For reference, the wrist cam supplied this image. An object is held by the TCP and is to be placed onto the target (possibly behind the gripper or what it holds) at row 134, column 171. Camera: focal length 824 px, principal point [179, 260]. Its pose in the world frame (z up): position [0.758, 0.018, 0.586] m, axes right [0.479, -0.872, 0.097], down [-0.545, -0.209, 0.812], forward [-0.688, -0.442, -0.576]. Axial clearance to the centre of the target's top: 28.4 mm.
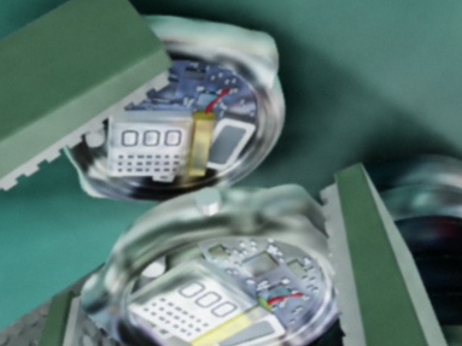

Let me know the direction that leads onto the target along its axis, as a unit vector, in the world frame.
[0.00, 0.00, -1.00]

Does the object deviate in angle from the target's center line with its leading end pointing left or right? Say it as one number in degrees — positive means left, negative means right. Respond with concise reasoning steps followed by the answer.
Leading end at [223, 265]
10 mm back along its center line: [229, 309]
If it were straight, that would be at [230, 311]
The difference has a component of 1.3 px left
At about 5.64 px/mm, that's 1.3 / 5.64 = 0.2 mm
Its tail end leans asin(0.2 / 10) = 1° that way, so its leading end points right
So: -1

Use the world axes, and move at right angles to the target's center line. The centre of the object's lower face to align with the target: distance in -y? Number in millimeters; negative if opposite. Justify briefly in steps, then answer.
Move right ≈ -6.3 mm, along [0.57, -0.82, 0.00]
Move away from the camera ≈ -6.6 mm, along [-0.82, -0.57, 0.00]
y: -6.3 × -0.82 + -6.6 × -0.57 = 8.9 mm
So: -8.9

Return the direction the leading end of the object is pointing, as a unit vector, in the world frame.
[-0.05, -0.06, -1.00]

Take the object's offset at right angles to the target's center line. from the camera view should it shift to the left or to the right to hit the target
to the left

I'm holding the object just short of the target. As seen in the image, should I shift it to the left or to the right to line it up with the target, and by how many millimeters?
To the left, 6.3 mm

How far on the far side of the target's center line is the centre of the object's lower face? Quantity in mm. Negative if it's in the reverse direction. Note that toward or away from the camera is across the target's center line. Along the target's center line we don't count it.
+6.6

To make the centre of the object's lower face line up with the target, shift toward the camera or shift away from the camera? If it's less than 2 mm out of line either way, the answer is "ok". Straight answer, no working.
toward

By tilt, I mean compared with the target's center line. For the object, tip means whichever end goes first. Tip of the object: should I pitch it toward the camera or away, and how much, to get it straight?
Toward, 4°

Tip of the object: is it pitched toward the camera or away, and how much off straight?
Away, 4°

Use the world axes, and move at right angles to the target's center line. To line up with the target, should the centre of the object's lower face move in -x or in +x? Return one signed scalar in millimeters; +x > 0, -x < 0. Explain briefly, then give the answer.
Move right ≈ -6.3 mm, along [0.57, -0.82, 0.00]
Move away from the camera ≈ -6.6 mm, along [-0.82, -0.57, 0.00]
x: -6.3 × 0.57 + -6.6 × -0.82 = 1.8 mm
So: +1.8
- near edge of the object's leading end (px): [214, 184]
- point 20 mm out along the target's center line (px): [181, 212]
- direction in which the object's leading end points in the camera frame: [-0.07, -0.77, 0.63]
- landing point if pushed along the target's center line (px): [206, 152]
